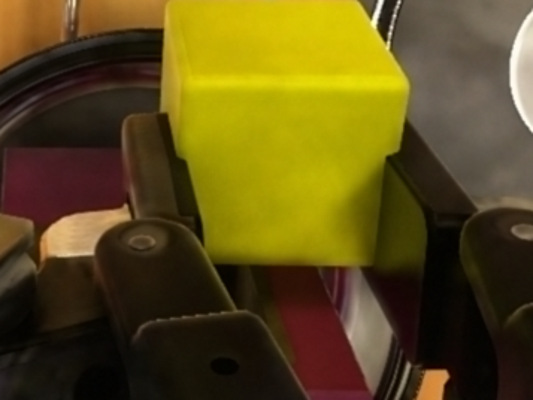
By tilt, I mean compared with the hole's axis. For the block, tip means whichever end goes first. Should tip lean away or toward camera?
toward

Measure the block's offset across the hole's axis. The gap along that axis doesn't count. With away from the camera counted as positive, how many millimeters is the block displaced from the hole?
10 mm

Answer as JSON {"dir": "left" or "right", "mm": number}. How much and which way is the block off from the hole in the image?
{"dir": "right", "mm": 15}

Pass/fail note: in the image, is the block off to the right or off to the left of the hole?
Off to the right

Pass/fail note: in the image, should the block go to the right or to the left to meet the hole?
To the left

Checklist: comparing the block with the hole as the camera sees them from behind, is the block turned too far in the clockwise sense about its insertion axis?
Yes

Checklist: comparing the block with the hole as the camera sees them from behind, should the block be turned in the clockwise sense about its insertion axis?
No

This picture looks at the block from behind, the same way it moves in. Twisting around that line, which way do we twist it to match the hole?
Counterclockwise.
